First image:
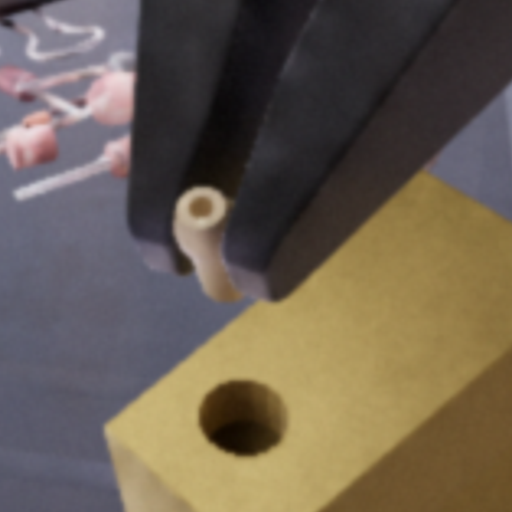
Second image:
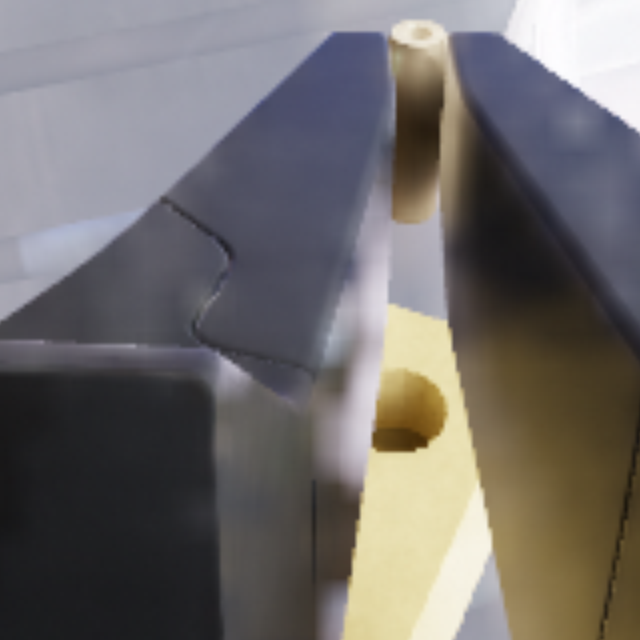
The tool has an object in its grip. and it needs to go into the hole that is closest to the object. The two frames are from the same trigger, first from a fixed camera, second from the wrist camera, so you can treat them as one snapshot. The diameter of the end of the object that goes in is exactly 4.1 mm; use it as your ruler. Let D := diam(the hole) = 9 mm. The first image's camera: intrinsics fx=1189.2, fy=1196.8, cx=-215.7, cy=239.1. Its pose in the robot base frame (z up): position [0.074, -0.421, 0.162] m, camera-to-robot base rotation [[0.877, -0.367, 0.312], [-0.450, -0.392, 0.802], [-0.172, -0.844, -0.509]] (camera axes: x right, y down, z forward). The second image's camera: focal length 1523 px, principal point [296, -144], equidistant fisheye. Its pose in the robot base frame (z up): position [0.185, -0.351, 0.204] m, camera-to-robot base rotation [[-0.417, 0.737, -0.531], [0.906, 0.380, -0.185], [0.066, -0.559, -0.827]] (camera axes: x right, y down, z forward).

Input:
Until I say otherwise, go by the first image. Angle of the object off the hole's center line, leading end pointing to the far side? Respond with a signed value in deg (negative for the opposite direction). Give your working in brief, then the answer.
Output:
If it were straight, the object would be seen about 34° from end-on
It's seen about 25° from end-on
Its tail end leans 34 - 25 = 9° to the near side, so its leading end points to the far side
So: 9
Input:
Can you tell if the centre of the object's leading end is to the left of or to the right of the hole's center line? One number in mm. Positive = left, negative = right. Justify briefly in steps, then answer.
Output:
Leading end at [227, 284], hole at [243, 416]
Gap along the axis ≈ 25.9 mm
Pushed straight in, it lands at [238, 420]
Its miss has a component of 4.5 px left
Scale that way ≈ 9.97 px/mm
Offset = 4.5 / 9.97 = 0.5 mm
So: 0.5
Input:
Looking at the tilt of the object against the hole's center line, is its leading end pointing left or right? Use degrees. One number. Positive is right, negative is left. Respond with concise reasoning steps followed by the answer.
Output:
Leading end at [227, 284]
10 mm back along its center line: [211, 236]
If it were straight, that would be at [222, 217]
The difference has a component of 12.2 px left
At about 12.59 px/mm, that's 12.2 / 12.59 = 1.0 mm
Its tail end leans asin(1.0 / 10) = 6° that way, so its leading end points right
So: 6
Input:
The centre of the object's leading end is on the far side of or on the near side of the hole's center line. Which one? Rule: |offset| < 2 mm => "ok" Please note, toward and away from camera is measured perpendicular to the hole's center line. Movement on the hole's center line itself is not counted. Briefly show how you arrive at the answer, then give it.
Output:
The first image: leading end at [227, 284], hole at [243, 416]
The second image: leading end at [409, 210], hole at [395, 410]
Let g be the gap along the axis, d the offset away from the first image's camera, and s the offset to the right in the first image
s ≈ -0.5 mm
In the first image it looks 11.9 mm out along the axis: 0.47 g + 0.88 d = 11.9
In the second image it looks 15.2 mm out along the axis: 0.57 g - 0.71 d - 0.41 s = 15.2
Solving: g = 25.9 mm, d = -0.3 mm
So: ok
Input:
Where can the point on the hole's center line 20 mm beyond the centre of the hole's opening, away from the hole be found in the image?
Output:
[235, 315]
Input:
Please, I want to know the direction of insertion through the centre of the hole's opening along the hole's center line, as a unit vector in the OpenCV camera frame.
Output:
[0.32, 0.59, 0.74]
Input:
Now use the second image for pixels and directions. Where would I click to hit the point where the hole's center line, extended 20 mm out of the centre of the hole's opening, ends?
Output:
[404, 266]
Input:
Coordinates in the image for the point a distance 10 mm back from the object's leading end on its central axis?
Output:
[415, 99]
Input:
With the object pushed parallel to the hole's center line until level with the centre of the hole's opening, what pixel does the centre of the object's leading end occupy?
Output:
[398, 404]
